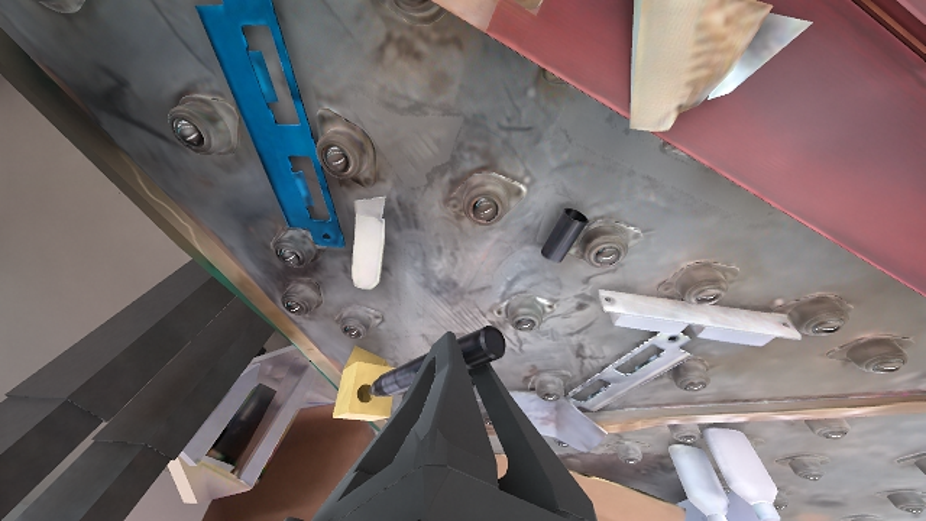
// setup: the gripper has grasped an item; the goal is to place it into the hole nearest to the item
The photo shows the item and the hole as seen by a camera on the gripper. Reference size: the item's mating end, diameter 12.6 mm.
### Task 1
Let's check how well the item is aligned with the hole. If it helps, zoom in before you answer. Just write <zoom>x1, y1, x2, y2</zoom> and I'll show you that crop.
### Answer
<zoom>280, 330, 430, 480</zoom>
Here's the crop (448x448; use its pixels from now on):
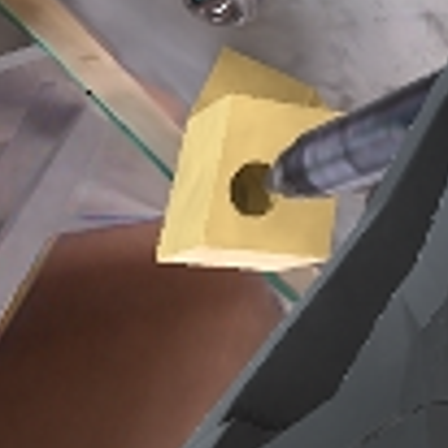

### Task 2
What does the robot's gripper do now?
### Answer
Shift the item 3.2 mm to the far side. Then guide it straight in.

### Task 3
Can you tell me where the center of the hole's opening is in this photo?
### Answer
(255, 188)

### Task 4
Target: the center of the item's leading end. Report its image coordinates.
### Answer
(268, 183)

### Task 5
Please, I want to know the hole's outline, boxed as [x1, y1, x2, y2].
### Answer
[229, 161, 281, 217]

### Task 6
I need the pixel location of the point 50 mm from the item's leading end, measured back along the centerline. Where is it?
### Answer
(357, 147)

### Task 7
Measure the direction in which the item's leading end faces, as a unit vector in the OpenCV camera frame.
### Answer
[-0.58, 0.45, 0.68]

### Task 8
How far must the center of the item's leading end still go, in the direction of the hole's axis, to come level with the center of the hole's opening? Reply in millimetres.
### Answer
Hard to tell from this far: probably 4 to 31 mm. A closer look would help.

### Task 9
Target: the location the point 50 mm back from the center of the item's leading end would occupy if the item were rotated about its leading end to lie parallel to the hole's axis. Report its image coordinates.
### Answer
(359, 148)

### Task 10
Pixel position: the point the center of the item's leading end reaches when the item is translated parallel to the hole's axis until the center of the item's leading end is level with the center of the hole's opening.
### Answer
(244, 193)
